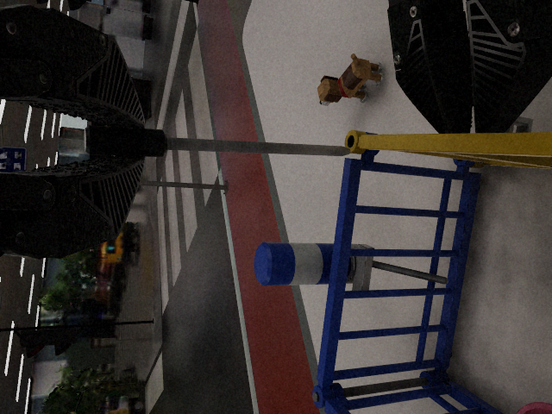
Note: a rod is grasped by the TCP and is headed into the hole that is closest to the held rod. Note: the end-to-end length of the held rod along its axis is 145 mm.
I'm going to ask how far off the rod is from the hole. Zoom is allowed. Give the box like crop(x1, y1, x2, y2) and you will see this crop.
crop(270, 110, 370, 210)
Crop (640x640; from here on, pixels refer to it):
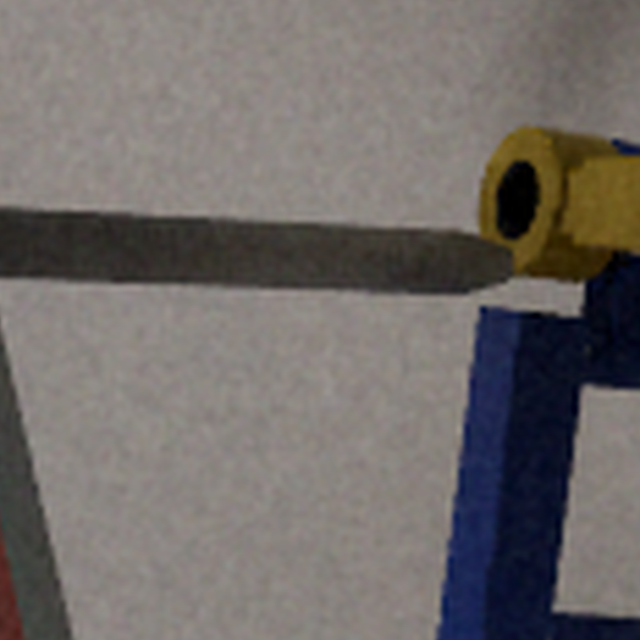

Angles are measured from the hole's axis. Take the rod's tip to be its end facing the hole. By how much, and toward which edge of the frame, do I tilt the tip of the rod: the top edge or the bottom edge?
3° toward the bottom edge

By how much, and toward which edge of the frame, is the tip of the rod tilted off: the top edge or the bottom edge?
3° toward the top edge

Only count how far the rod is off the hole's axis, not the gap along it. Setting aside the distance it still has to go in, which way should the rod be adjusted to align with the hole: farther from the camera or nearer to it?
Farther

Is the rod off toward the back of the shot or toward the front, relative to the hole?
Toward the front

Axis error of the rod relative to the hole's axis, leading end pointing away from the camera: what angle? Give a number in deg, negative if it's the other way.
5

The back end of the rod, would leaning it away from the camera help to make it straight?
Yes

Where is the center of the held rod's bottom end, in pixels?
(503, 265)

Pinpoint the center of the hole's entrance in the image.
(516, 200)

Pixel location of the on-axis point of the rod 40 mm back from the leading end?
(135, 249)

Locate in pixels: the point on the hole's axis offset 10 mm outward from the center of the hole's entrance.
(425, 188)

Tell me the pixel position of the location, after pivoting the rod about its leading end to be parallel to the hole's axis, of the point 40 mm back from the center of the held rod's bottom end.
(118, 218)

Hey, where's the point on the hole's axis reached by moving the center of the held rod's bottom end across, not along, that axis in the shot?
(498, 198)
